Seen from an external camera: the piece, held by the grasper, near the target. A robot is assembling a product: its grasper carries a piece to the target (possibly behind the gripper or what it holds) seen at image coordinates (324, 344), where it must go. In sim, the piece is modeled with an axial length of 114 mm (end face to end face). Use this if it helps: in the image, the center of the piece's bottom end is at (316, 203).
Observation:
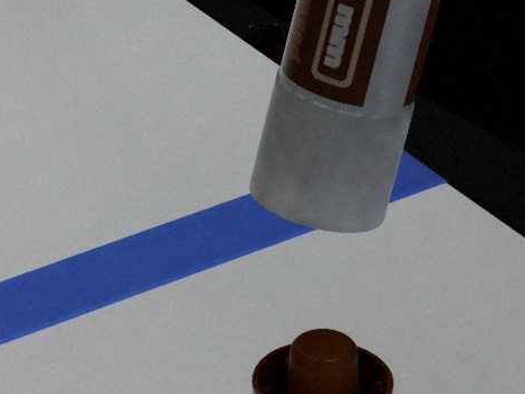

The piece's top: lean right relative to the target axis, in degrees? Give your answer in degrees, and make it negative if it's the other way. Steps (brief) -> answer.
Leading end at (316, 203)
20 mm back along its center line: (353, 59)
If it were straight, that would be at (320, 67)
The difference has a component of 32.8 px right
At about 7.99 px/mm, that's 32.8 / 7.99 = 4.1 mm
Its top leans asin(4.1 / 20) = 12° that way, so its leading end points left
So: 12
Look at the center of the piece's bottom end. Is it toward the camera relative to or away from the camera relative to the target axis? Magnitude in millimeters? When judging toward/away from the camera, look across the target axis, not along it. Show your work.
Leading end at (316, 203), target at (324, 344)
Gap along the axis ≈ 20.0 mm
Pushed straight on, it lands at (312, 332)
Its miss has a component of 11.3 px away from the camera
Scale that way ≈ 4.28 px/mm
Offset = 11.3 / 4.28 = 2.6 mm
So: away, 2.6 mm
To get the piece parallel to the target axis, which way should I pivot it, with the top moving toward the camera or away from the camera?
toward
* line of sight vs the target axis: 56°
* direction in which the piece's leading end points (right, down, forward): [-0.24, 0.88, 0.41]
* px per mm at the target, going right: 7.6
